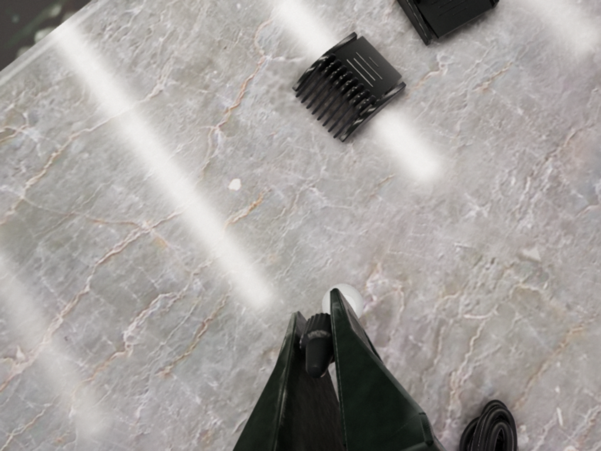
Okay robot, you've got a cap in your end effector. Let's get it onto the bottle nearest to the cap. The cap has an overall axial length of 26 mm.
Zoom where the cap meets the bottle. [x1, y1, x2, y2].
[290, 270, 400, 380]
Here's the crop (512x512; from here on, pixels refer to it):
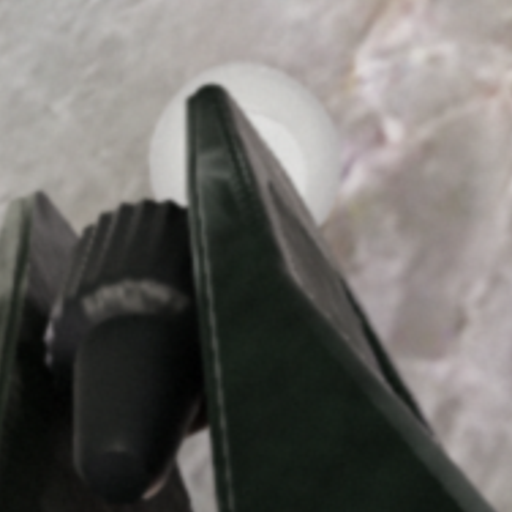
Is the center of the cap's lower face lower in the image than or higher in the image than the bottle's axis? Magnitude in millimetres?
lower, 6.2 mm
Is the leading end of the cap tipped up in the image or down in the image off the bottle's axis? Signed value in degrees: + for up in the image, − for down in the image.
24
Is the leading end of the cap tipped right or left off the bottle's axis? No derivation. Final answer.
right
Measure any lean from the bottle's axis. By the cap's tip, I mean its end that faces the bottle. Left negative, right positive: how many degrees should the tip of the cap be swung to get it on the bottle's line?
-5°
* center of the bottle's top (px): (246, 173)
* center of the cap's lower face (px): (160, 282)
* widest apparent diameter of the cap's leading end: 190 px
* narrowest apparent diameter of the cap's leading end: 164 px
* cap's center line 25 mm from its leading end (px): (118, 473)
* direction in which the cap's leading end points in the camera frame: [0.17, -0.30, 0.94]
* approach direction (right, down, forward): [0.09, 0.11, 0.99]
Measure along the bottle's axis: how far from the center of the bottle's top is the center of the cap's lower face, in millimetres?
Can't tell exactly from nearly end-on: about 31 to 53 mm. A look from the side would help.
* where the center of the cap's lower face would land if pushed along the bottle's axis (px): (171, 238)
